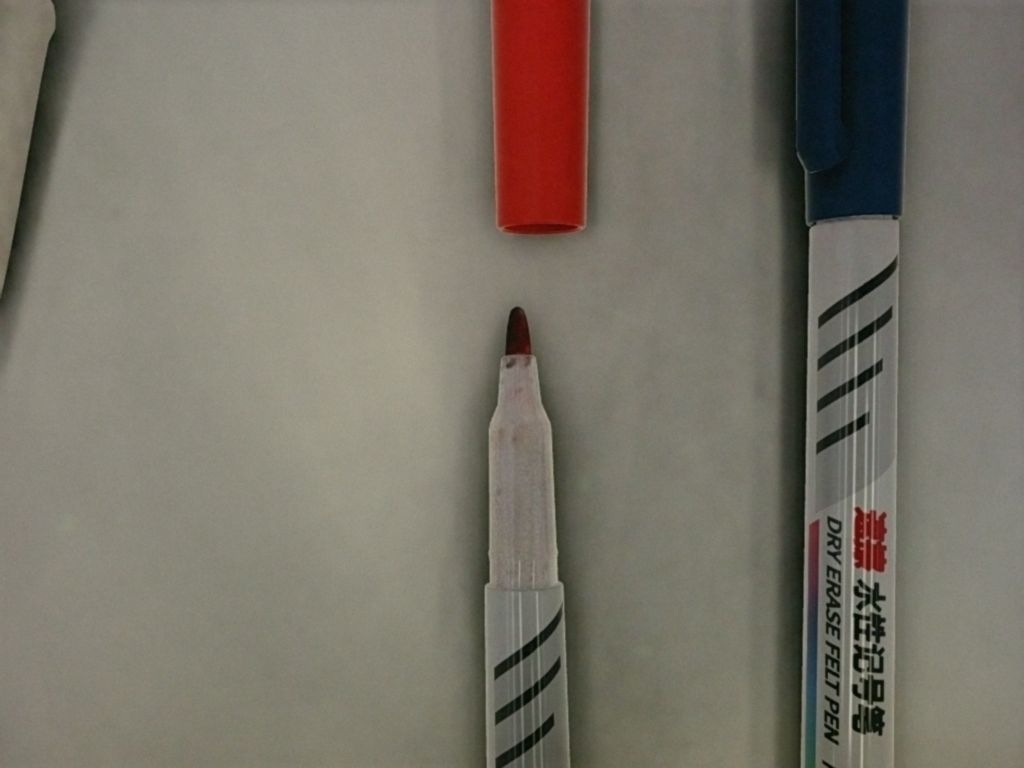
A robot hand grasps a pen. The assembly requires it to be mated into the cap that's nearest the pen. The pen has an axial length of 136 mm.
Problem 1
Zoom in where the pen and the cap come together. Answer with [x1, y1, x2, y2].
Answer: [360, 140, 720, 500]
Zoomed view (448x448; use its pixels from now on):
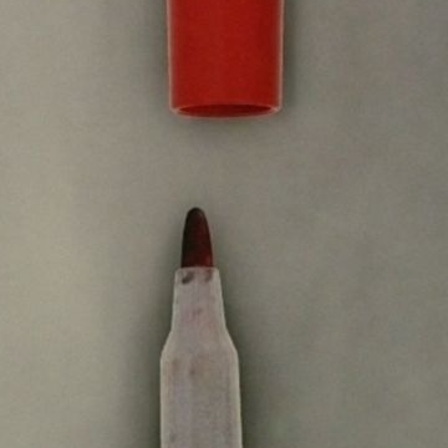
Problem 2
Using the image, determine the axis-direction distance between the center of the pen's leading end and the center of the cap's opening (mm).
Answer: 9 mm
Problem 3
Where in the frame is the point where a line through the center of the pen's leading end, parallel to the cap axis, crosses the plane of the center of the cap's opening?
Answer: (195, 120)
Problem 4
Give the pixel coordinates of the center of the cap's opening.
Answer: (225, 111)
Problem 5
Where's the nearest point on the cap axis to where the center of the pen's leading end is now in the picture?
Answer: (225, 205)
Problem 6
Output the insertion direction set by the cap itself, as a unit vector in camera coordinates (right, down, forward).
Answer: [-0.01, -1.00, -0.08]
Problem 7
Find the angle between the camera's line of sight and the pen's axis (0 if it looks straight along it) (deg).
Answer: 76°
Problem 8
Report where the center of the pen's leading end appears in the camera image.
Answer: (195, 207)
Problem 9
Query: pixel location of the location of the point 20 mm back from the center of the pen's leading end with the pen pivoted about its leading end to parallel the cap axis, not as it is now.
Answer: (196, 390)
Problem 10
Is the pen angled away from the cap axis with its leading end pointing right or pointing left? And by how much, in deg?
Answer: Left, 1°
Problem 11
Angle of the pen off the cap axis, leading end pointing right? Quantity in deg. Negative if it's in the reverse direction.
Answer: -1
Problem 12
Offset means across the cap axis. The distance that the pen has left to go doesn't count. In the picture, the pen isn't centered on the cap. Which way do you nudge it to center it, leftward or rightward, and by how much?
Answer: Rightward, 3 mm
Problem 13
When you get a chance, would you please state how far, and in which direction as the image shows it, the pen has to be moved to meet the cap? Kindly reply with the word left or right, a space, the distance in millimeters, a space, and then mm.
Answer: right 3 mm
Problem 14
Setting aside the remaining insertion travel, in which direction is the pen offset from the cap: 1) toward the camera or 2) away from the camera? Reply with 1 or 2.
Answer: 2
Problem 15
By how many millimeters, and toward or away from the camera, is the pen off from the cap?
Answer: 8 mm away from the camera.
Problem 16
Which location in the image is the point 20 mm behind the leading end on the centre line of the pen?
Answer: (200, 393)
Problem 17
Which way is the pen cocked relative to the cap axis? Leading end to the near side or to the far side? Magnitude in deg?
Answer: Far side, 12°
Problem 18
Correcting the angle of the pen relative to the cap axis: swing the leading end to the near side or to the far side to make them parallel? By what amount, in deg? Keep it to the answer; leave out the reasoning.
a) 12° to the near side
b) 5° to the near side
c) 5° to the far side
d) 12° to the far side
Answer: a
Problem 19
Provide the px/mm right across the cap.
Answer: 10.2
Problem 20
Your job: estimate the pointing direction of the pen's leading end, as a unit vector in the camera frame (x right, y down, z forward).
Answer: [-0.02, -0.99, 0.13]
